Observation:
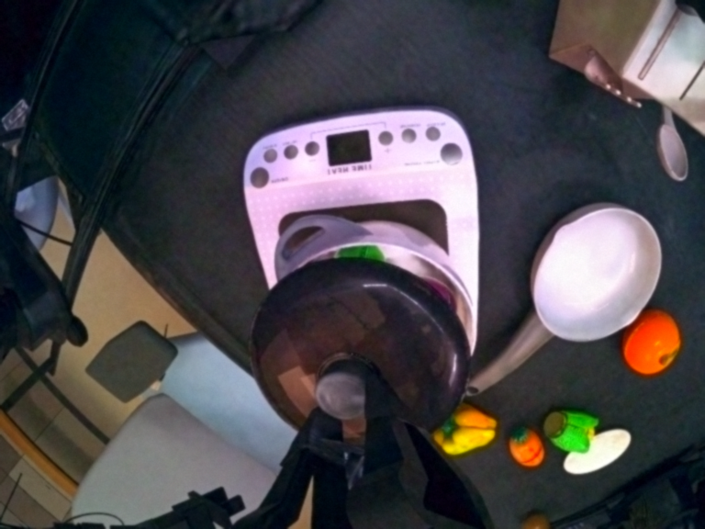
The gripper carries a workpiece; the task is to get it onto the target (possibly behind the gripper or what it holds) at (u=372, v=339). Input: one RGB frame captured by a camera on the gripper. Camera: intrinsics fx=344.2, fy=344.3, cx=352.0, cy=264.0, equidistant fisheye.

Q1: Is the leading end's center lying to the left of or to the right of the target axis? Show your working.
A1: Leading end at (355, 367), target at (372, 339)
Gap along the axis ≈ 23.8 mm
Pushed straight on, it lands at (361, 339)
Its miss has a component of 10.1 px left
Scale that way ≈ 1.79 px/mm
Offset = 10.1 / 1.79 = 5.6 mm
Answer: left
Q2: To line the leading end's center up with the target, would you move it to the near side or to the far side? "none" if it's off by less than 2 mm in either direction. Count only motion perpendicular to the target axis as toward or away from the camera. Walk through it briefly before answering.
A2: Leading end at (355, 367), target at (372, 339)
Gap along the axis ≈ 23.8 mm
Pushed straight on, it lands at (361, 339)
Its miss has a component of 1.9 px to the far side
Scale that way ≈ 1.38 px/mm
Offset = 1.9 / 1.38 = 1.4 mm
Answer: none
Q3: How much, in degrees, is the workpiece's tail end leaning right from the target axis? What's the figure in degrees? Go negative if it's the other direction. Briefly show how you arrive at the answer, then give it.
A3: Leading end at (355, 367)
20 mm back along its center line: (347, 390)
If it were straight, that would be at (348, 396)
The difference has a component of 2.4 px left
At about 2.18 px/mm, that's 2.4 / 2.18 = 1.1 mm
Its tail end leans asin(1.1 / 20) = 3° that way, so its leading end points right
Answer: -3
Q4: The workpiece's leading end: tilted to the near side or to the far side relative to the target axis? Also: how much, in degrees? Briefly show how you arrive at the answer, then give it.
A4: If it were straight, the workpiece would be seen about 44° from end-on
It's seen about 33° from end-on
Its tail end leans 44 - 33 = 11° to the near side, so its leading end points to the far side
Answer: 11° to the far side
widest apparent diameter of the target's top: 204 px
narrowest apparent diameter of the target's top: 162 px
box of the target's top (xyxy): [273, 242, 476, 407]
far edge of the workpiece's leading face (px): (338, 444)
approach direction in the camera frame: [0.16, -0.43, 0.89]
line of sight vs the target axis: 39°
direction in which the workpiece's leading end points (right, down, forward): [0.19, -0.24, 0.95]
